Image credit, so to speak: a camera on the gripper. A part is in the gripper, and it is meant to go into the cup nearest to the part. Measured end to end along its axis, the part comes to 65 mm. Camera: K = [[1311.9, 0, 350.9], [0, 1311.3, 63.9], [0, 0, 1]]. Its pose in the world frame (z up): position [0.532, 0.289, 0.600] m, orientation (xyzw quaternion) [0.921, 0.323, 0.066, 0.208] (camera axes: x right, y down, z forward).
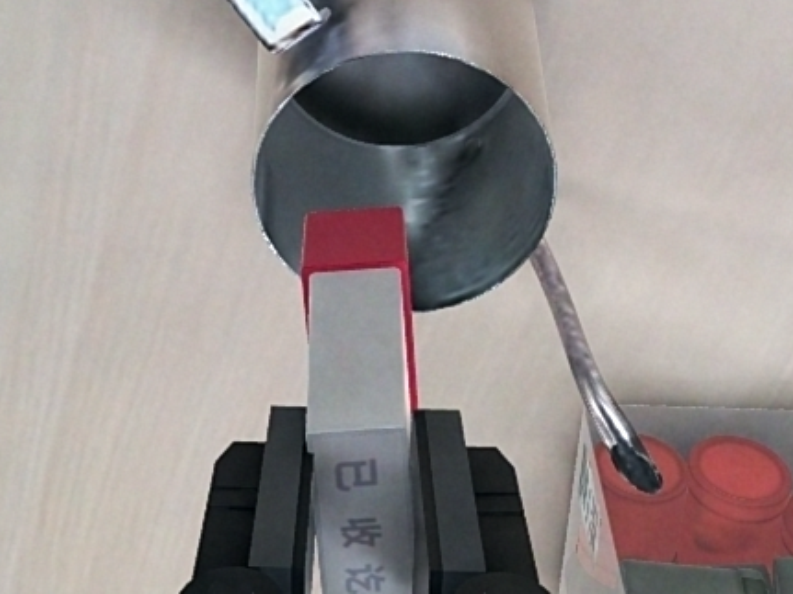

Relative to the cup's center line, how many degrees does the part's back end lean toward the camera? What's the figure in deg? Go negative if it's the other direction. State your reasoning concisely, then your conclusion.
Leading end at (361, 303)
50 mm back along its center line: (364, 467)
If it were straight, that would be at (359, 502)
The difference has a component of 33.0 px toward the camera
At about 5.2 px/mm, that's 33.0 / 5.2 = 6.3 mm
Its back end leans asin(6.3 / 50) = 7° that way, so its leading end points away from the camera
Answer: 7

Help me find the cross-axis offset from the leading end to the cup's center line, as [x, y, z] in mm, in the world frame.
[4.1, 8.4, 0.0]

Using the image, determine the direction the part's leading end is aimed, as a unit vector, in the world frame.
[0.07, -0.11, -0.99]

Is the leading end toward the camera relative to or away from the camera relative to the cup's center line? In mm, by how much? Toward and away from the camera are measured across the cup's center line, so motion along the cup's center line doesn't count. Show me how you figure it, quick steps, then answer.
Leading end at (361, 303), cup at (403, 188)
Gap along the axis ≈ 34.7 mm
Pushed straight in, it lands at (362, 204)
Its miss has a component of 16.0 px away from the camera
Scale that way ≈ 4.17 px/mm
Offset = 16.0 / 4.17 = 3.8 mm
Answer: 3.8 mm away

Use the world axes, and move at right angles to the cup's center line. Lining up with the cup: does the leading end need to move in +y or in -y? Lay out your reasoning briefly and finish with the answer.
Move right ≈ 8.6 mm, along [0.77, 0.64, 0.00]
Move away from the camera ≈ -3.8 mm, along [0.64, -0.77, 0.00]
y: 8.6 × 0.64 + -3.8 × -0.77 = 8.4 mm
Answer: +y

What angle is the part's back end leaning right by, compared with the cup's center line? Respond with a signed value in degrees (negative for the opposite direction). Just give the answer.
1

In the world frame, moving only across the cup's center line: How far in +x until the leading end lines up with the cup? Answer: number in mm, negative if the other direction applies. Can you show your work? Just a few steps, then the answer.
Move right ≈ 8.6 mm, along [0.77, 0.64, 0.00]
Move away from the camera ≈ -3.8 mm, along [0.64, -0.77, 0.00]
x: 8.6 × 0.77 + -3.8 × 0.64 = 4.2 mm
Answer: 4.2

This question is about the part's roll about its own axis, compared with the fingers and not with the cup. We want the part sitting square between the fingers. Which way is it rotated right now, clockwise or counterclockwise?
Right now it's rotated counterclockwise, by 6°.

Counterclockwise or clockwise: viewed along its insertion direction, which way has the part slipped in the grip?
It has slipped counterclockwise in the grip.

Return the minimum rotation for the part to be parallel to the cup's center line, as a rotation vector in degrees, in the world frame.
[6, 4, 0]

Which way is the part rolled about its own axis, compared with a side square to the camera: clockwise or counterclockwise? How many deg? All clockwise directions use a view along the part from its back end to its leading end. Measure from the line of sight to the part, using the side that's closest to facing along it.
3 degrees counterclockwise
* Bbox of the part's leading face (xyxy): [304, 205, 416, 397]
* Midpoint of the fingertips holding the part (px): (363, 492)
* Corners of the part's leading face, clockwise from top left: (304, 212), (403, 205), (416, 391), (322, 397)
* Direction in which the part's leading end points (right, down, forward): [0.00, -0.31, 0.95]
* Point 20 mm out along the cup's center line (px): (406, 241)
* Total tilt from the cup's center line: 7 degrees
